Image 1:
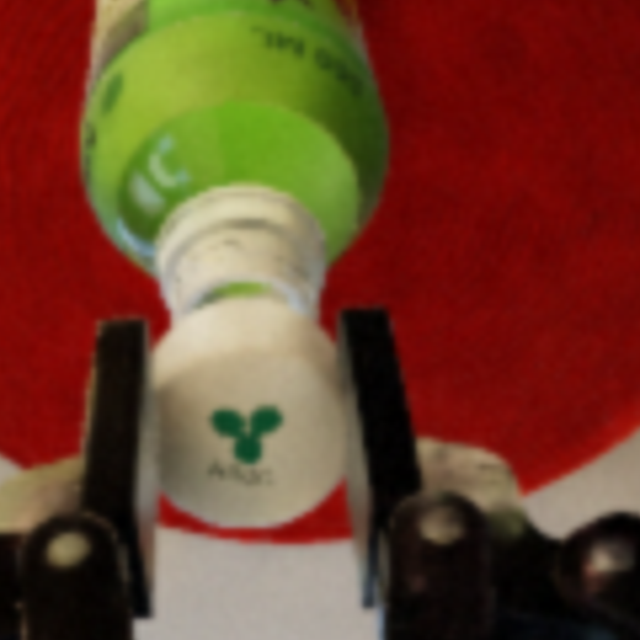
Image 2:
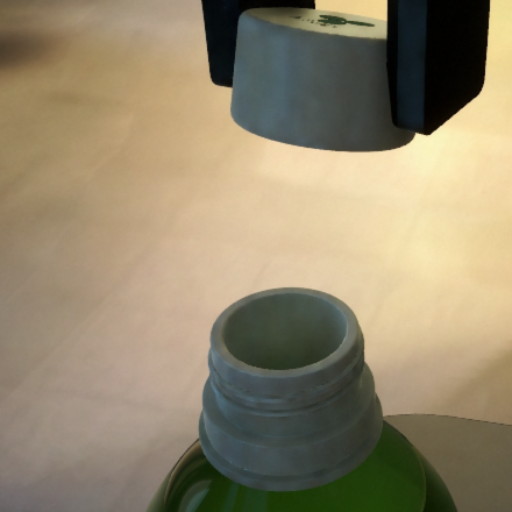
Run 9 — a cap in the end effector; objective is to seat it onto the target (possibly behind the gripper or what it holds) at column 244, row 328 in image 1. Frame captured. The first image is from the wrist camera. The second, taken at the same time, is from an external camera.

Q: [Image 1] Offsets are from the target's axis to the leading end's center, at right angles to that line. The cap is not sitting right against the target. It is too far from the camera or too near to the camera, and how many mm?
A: Too near to the camera, by 14.7 mm.
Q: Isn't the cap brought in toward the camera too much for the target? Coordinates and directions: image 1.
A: Yes
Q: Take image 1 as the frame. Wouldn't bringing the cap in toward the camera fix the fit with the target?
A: No
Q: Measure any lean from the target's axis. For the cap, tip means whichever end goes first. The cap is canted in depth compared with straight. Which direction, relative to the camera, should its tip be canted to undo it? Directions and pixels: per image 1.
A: Toward the camera
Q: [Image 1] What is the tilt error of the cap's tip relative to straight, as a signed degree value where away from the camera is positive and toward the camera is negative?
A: +15°
